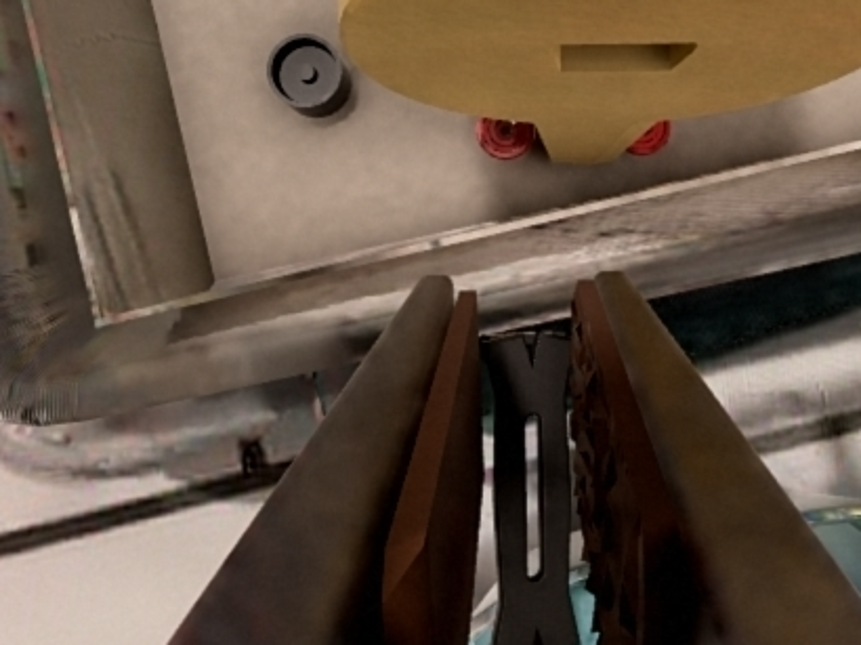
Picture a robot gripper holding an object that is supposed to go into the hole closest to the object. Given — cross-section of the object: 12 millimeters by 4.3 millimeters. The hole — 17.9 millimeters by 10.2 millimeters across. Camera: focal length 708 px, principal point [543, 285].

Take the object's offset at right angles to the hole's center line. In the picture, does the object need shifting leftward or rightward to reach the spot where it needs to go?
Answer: It needs shifting rightward.
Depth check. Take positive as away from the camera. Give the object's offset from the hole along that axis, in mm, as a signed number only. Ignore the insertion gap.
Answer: -3.0
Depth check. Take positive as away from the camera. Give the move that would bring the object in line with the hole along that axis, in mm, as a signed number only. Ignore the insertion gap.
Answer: +3.0
